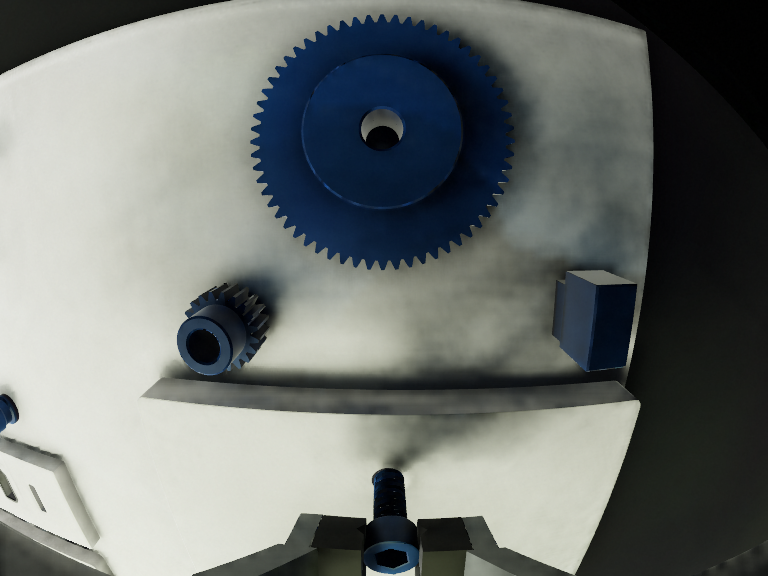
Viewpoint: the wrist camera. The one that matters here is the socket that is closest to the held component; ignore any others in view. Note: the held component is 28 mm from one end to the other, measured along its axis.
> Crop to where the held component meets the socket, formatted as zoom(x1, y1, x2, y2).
zoom(330, 416, 490, 576)
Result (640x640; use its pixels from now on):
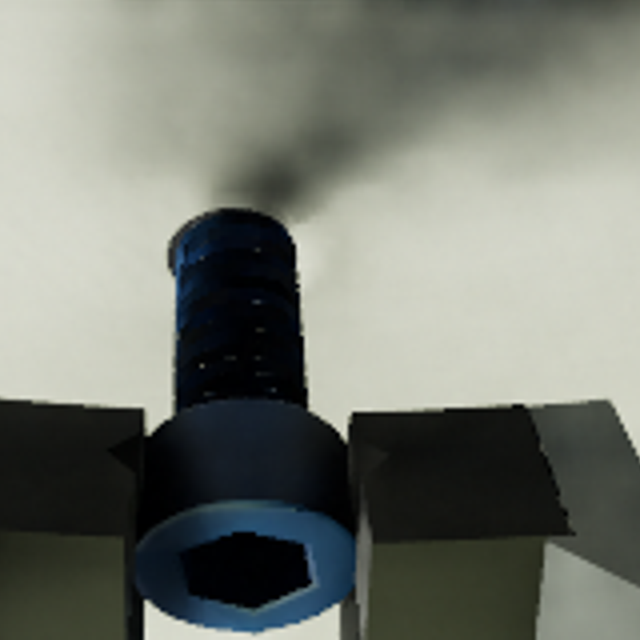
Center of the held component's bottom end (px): [235, 251]
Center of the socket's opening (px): [232, 257]
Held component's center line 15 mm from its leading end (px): [240, 407]
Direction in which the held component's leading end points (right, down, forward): [-0.01, -0.23, 0.97]
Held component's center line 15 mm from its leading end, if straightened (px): [238, 407]
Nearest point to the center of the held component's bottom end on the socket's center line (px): [233, 296]
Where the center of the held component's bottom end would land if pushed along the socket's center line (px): [235, 212]

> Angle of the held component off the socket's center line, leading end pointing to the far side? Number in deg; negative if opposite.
0

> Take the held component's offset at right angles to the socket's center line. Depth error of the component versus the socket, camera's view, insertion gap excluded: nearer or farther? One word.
nearer
